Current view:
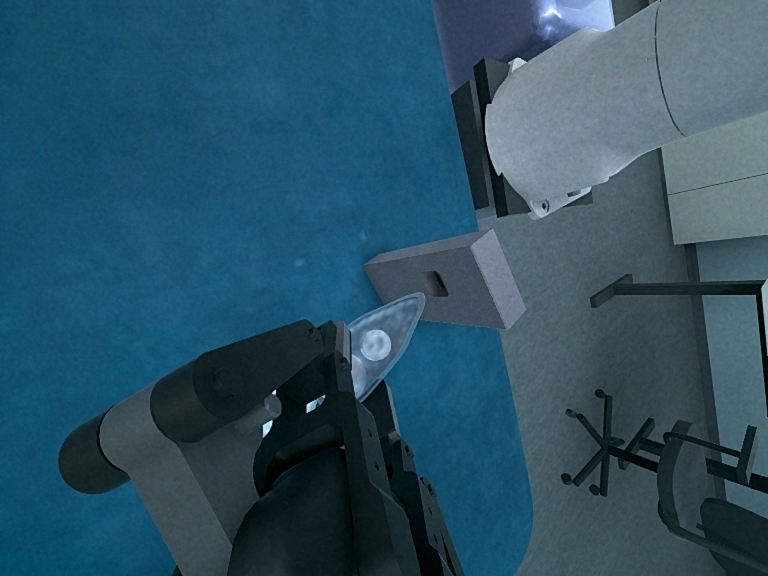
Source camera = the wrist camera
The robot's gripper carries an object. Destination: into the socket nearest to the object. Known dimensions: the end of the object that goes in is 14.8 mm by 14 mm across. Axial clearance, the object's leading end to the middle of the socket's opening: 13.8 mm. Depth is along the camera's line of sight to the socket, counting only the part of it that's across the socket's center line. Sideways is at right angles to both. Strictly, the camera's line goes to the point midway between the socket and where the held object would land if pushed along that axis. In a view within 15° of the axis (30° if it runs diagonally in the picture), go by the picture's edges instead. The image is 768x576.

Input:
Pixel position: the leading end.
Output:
(420, 296)
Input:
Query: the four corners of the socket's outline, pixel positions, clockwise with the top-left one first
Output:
(418, 272), (437, 270), (450, 296), (430, 296)
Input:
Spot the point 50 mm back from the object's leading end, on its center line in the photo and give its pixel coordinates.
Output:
(364, 350)
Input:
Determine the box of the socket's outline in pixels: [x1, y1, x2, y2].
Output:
[418, 270, 450, 296]
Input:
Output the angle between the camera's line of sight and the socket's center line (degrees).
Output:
55 degrees
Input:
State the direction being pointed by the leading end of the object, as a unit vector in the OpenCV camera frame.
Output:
[0.67, -0.59, 0.46]
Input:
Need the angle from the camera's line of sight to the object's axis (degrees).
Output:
59 degrees
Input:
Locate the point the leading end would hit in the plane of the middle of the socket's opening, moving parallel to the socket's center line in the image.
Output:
(434, 284)
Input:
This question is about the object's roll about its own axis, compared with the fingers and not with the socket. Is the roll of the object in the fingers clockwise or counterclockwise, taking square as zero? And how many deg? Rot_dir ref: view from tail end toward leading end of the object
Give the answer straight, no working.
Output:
Counterclockwise, 22 degrees
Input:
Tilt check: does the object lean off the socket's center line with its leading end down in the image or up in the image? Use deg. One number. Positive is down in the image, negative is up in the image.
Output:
-4
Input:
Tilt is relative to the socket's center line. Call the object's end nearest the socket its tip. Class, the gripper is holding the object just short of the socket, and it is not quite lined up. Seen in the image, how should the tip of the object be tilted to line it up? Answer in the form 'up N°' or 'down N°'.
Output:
down 4°
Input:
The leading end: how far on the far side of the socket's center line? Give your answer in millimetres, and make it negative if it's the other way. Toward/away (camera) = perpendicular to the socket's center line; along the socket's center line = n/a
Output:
0
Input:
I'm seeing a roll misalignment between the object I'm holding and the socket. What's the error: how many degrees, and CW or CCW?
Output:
19° CCW
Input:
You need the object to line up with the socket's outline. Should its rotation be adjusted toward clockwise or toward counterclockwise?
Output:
It should be adjusted toward clockwise.
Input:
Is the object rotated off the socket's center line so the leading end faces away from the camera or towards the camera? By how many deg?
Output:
0 degrees
